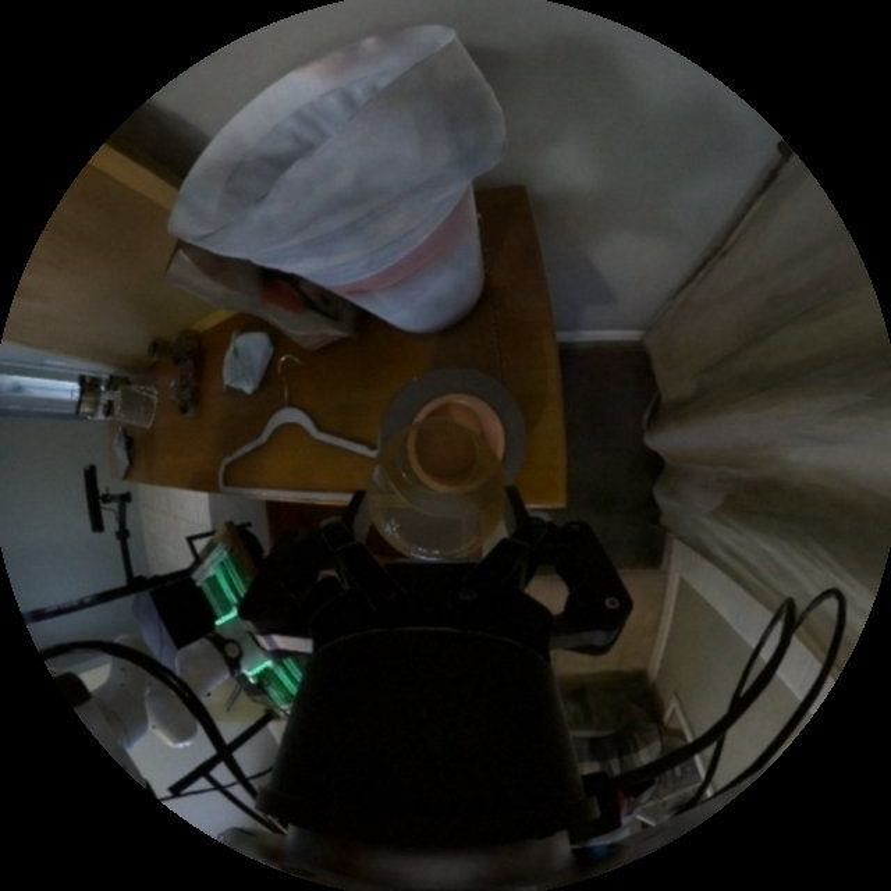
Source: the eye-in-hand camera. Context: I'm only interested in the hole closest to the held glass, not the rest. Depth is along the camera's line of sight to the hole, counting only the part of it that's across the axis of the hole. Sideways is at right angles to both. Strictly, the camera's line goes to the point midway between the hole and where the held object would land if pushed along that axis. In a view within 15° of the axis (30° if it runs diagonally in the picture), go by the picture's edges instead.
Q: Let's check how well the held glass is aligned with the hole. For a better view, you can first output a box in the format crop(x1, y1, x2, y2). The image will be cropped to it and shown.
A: crop(260, 350, 510, 600)
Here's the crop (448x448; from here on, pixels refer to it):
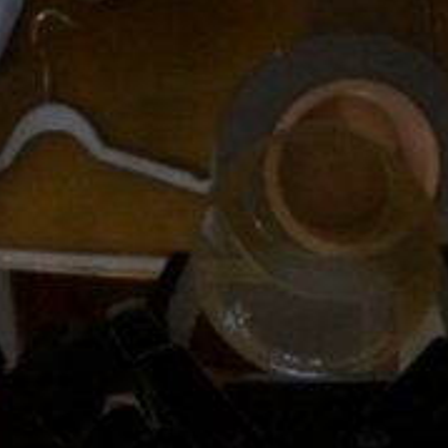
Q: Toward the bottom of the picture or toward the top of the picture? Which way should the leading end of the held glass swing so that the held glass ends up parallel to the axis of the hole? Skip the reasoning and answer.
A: down
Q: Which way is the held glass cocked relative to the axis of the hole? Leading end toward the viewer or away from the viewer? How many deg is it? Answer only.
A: away, 7°
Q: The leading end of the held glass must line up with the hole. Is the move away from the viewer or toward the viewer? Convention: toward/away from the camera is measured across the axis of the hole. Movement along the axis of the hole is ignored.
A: away
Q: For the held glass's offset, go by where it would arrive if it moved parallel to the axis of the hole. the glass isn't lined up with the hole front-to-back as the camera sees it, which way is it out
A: forward, toward the camera
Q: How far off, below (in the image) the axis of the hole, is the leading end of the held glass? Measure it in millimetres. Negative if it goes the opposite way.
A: 18
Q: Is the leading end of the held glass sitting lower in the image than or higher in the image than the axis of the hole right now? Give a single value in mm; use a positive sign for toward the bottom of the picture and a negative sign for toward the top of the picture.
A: 18
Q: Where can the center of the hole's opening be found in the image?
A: (355, 170)
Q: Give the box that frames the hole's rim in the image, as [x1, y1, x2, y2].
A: [277, 91, 427, 246]
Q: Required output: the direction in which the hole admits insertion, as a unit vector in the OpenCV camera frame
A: [-0.24, -0.14, 0.96]
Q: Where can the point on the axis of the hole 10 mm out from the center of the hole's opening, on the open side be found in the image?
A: (360, 173)
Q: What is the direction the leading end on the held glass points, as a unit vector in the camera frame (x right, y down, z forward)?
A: [-0.01, -0.30, 0.95]
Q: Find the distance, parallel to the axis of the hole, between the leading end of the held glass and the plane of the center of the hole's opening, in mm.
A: Hard to tell from this far: probably 12 to 44 mm. A closer look would help.
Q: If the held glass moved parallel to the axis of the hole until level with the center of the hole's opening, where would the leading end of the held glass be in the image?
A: (304, 180)
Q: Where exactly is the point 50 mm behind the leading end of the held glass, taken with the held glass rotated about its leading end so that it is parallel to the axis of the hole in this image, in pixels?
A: (347, 213)
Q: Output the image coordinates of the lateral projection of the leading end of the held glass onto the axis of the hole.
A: (375, 180)
